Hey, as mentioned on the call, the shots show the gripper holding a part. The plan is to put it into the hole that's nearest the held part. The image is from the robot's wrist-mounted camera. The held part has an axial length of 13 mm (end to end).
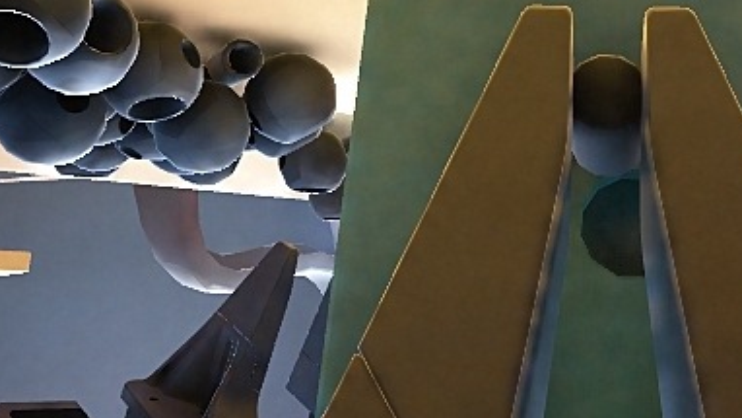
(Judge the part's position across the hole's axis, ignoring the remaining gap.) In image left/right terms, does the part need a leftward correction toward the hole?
No
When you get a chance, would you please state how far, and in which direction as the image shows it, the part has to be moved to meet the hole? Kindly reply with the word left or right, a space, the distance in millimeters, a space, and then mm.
right 3 mm
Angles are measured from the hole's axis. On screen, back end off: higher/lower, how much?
Higher, 11°
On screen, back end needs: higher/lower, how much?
Lower, 11°
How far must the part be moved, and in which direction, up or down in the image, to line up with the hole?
5 mm down
